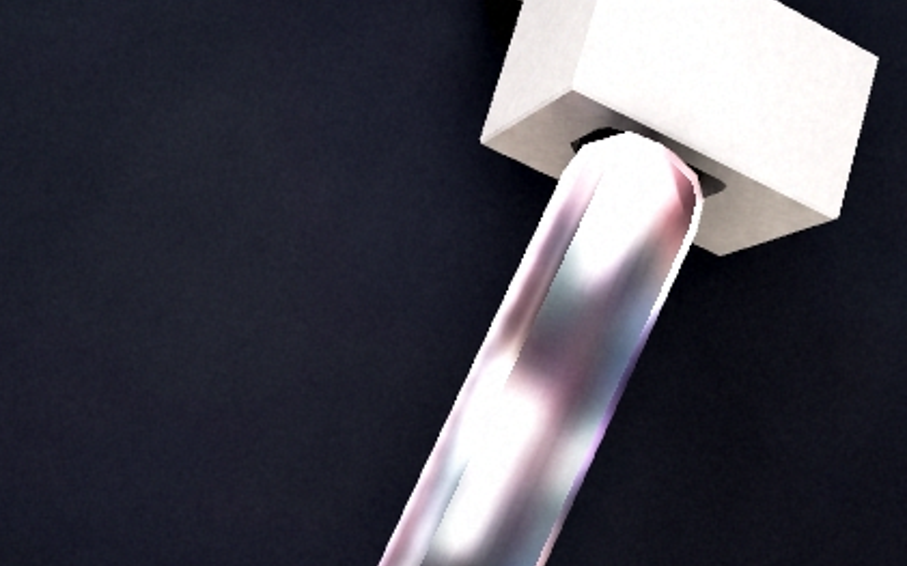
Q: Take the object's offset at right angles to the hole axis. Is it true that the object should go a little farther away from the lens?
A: Yes

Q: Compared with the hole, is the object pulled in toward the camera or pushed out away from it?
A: Pulled in

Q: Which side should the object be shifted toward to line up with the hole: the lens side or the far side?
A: the far side

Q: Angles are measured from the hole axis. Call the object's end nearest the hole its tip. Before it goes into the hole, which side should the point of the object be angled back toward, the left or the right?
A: It should be angled back toward the left.

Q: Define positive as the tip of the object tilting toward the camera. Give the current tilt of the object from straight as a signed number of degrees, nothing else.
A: 4.0

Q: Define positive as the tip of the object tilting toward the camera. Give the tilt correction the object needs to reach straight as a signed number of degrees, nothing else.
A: -4.0
